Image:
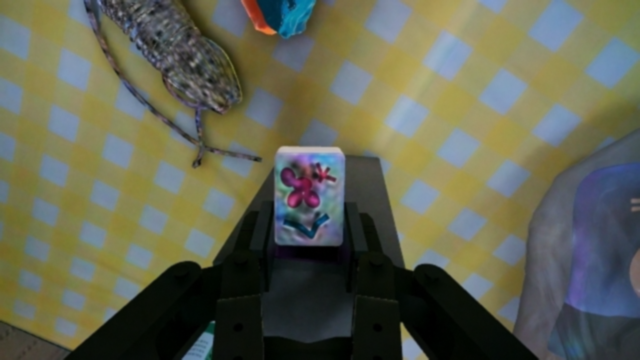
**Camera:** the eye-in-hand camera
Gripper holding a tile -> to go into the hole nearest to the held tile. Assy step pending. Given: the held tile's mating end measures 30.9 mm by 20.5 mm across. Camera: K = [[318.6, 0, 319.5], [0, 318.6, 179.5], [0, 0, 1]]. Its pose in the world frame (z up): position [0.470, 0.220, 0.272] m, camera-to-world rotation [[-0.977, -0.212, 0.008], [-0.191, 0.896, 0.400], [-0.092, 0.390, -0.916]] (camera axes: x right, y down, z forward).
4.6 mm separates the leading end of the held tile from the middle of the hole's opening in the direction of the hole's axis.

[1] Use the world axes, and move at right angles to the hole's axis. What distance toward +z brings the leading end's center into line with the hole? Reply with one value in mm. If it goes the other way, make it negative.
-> -0.2

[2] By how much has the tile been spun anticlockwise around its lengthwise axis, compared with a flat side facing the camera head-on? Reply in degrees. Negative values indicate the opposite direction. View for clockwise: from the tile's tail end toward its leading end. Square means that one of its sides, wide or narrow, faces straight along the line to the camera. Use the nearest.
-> 1

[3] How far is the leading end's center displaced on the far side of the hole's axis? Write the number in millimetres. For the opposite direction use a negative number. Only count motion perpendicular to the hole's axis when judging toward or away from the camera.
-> -0.2

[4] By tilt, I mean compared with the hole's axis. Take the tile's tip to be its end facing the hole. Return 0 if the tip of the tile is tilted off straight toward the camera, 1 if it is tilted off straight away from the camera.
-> 0

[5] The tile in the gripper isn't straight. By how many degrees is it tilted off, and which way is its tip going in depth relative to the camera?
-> 10°, tip toward the camera

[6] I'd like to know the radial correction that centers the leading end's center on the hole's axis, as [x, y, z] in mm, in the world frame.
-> [0.6, 0.1, -0.2]

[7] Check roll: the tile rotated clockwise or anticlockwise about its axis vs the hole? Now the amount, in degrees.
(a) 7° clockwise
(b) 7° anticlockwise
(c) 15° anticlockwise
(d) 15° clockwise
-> b

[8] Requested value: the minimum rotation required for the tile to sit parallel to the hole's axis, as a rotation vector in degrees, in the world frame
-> [-9, -1, -2]
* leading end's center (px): [308, 237]
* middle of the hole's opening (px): [307, 245]
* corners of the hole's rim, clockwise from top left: [279, 230], [340, 236], [338, 262], [269, 255]
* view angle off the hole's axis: 55°
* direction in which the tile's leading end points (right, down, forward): [-0.04, 0.97, 0.24]
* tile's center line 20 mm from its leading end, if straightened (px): [310, 200]
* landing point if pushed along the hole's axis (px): [308, 245]
